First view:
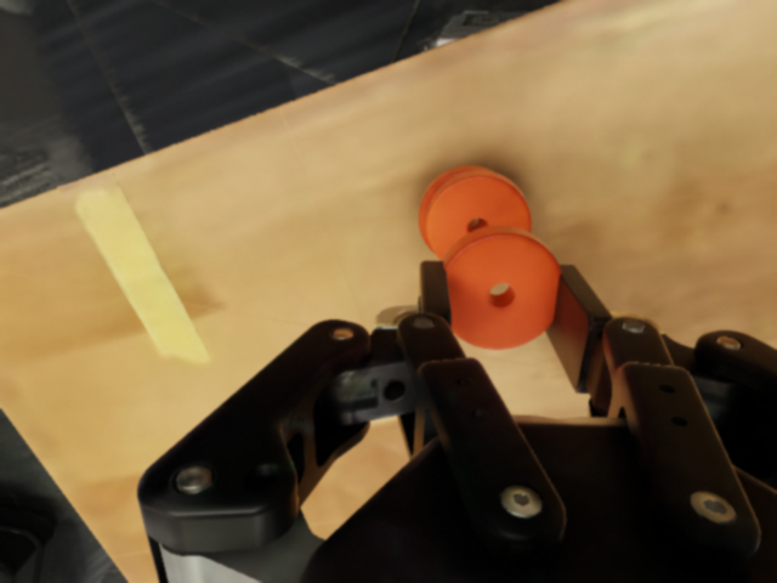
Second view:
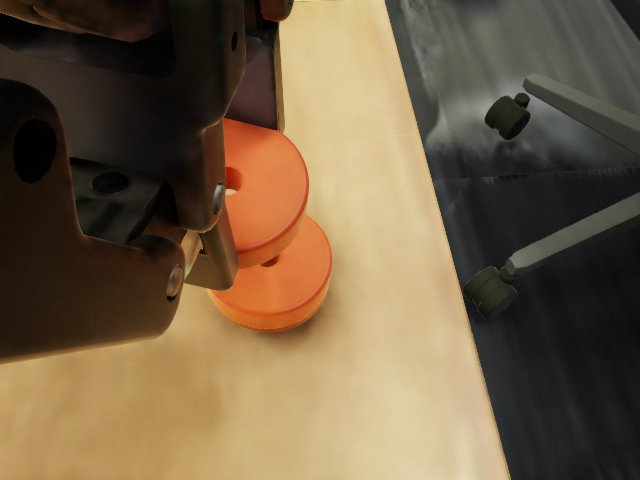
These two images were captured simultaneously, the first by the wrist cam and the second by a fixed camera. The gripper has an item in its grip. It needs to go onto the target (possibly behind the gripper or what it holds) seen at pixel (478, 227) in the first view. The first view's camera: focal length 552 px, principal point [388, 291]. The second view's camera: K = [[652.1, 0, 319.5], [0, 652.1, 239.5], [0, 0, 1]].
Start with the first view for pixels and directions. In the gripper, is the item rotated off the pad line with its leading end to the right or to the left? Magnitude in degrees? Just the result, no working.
0°

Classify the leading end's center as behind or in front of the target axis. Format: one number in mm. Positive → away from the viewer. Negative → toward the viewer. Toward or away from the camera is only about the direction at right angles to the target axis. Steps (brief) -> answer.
The first view: leading end at [495, 282], target at [478, 227]
The second view: leading end at [229, 201], target at [267, 255]
Let g be the gap along the axis, d the offset away from the first view's camera, and s the offset to the right in the first view
s ≈ 3.6 mm
In the first view it looks 17.2 mm out along the axis: 0.31 g + 0.95 d - 0.03 s = 17.2
In the second view it looks 13.2 mm out along the axis: 0.51 g + 0.09 d - 0.85 s = 13.2
Solving: g = 30.4 mm, d = 8.3 mm
=> +8.3

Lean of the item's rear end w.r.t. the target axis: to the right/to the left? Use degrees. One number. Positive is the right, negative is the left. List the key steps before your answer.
Leading end at [495, 282]
10 mm back along its center line: [500, 294]
If it were straight, that would be at [497, 296]
The difference has a component of 3.3 px to the right
At about 3.49 px/mm, that's 3.3 / 3.49 = 0.9 mm
Its rear end leans asin(0.9 / 10) = 5° that way, so its leading end points to the left
=> +5

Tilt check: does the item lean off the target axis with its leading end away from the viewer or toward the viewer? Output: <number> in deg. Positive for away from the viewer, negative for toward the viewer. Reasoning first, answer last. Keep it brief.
If it were straight, the item would be seen about 24° from end-on
It's seen about 23° from end-on
Its rear end leans 24 - 23 = 1° toward the viewer, so its leading end points away from the viewer
=> +1

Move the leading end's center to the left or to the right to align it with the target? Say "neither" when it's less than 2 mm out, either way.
Left

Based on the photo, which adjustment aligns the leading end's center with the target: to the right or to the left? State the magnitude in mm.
3.6 mm left
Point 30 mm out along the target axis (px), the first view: [481, 258]
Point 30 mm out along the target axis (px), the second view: [265, 192]
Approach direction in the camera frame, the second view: [-0.05, 0.53, 0.84]
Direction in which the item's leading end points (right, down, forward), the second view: [-0.09, 0.45, 0.89]
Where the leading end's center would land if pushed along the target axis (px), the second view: [237, 265]
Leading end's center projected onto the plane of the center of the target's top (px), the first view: [491, 248]
